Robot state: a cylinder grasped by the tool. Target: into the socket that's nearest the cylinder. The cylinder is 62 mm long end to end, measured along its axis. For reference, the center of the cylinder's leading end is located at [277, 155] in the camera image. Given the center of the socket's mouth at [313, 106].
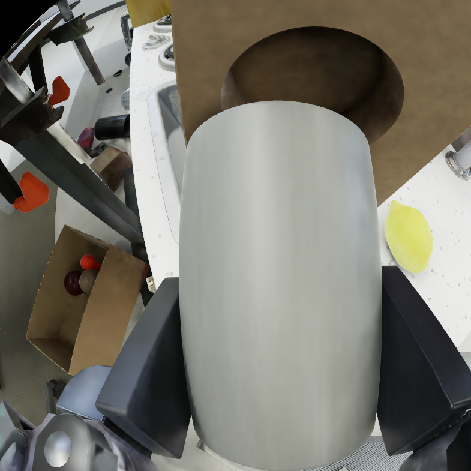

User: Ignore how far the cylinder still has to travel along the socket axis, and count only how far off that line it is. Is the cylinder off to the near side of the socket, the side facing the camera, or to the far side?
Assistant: far
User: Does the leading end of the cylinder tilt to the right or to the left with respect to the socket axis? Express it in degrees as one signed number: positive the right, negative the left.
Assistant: 0
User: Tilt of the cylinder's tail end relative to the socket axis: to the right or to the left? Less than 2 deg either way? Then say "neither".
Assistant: neither
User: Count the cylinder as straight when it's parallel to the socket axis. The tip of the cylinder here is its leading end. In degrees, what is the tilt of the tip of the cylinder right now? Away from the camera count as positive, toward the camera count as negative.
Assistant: -11°
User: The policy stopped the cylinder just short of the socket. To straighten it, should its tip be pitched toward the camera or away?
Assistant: Its tip should be pitched away from the camera.
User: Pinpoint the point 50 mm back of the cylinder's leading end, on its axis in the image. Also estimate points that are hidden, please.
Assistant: [282, 368]
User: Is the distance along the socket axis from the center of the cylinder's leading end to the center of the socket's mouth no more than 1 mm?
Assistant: no
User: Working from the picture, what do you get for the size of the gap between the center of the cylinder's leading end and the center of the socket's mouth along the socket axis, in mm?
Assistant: 10.3 mm
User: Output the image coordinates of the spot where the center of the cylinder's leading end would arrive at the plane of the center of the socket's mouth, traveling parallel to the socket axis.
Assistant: [277, 127]
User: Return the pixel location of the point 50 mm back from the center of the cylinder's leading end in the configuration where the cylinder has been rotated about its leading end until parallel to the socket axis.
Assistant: [279, 381]
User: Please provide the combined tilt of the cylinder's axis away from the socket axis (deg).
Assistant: 11 deg
